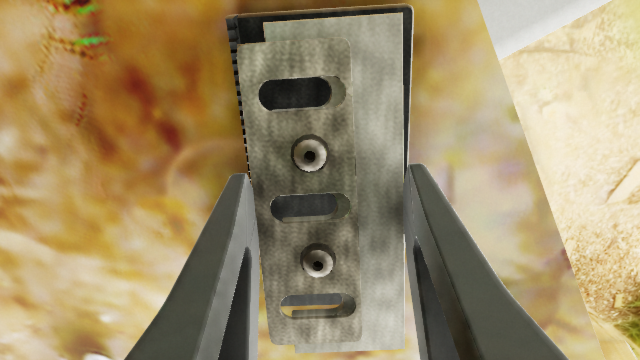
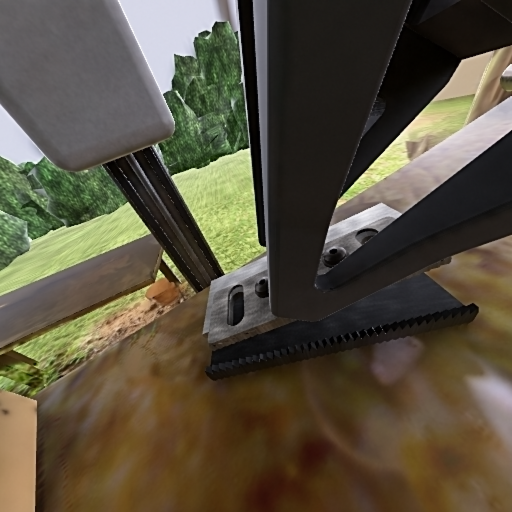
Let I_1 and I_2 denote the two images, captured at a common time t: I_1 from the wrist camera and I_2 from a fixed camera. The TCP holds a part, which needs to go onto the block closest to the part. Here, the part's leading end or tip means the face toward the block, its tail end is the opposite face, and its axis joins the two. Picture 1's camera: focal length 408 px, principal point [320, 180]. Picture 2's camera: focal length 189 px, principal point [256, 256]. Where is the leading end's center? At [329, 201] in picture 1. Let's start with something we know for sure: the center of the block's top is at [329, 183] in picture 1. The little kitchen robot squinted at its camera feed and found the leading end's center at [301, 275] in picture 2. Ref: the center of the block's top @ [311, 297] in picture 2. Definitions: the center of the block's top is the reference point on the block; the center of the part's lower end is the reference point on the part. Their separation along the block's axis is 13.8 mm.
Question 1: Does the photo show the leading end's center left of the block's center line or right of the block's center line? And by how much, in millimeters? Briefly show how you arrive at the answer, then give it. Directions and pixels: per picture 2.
Leading end at [301, 275], block at [311, 297]
Gap along the axis ≈ 13.8 mm
Pushed straight on, it lands at [306, 298]
Its miss has a component of 5.1 px left
Scale that way ≈ 2.45 px/mm
Offset = 5.1 / 2.45 = 2.1 mm
So: Left, 2.1 mm
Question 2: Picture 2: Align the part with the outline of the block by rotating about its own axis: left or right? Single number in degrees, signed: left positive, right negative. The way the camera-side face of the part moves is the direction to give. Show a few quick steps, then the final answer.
Across its leading end, its midline runs from [210, 313] to [415, 227]
Matched to the block, that would run from [209, 314] to [414, 226]
So it's rolled about 1° left
So: -1
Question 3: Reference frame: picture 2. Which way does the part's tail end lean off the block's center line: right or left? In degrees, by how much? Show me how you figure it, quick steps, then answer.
Leading end at [301, 275]
10 mm back along its center line: [291, 256]
If it were straight, that would be at [296, 255]
The difference has a component of 4.9 px left
At about 2.92 px/mm, that's 4.9 / 2.92 = 1.7 mm
Its tail end leans asin(1.7 / 10) = 10° that way, so its leading end points right
So: Left, 10 degrees
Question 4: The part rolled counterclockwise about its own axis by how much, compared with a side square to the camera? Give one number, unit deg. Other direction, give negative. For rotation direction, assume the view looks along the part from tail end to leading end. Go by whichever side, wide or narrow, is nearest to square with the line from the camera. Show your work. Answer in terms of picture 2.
Across its leading end, its midline runs from [210, 313] to [415, 227]
Square to the camera, that would run from [209, 317] to [411, 225]
So it's rolled about 2° clockwise
So: -2
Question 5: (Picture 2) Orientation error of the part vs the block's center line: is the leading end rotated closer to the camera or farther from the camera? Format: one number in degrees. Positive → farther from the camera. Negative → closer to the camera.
1
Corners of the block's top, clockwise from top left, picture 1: [221, 19], [412, 3], [407, 302], [272, 308]
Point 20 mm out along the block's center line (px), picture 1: [329, 222]
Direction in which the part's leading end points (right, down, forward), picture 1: [0.02, -0.28, 0.96]
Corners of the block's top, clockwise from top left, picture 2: [217, 289], [383, 239], [475, 311], [209, 379]
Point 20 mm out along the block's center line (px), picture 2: [304, 262]
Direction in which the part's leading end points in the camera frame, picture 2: [0.45, 0.71, 0.54]
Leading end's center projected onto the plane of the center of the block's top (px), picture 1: [329, 176]
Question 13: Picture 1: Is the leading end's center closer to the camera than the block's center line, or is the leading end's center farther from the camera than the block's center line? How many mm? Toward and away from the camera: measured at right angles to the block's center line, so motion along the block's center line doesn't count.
Closer, 2.1 mm
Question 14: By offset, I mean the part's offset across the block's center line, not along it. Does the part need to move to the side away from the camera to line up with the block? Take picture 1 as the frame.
Yes
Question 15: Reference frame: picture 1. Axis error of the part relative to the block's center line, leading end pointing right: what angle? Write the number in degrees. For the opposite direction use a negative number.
0
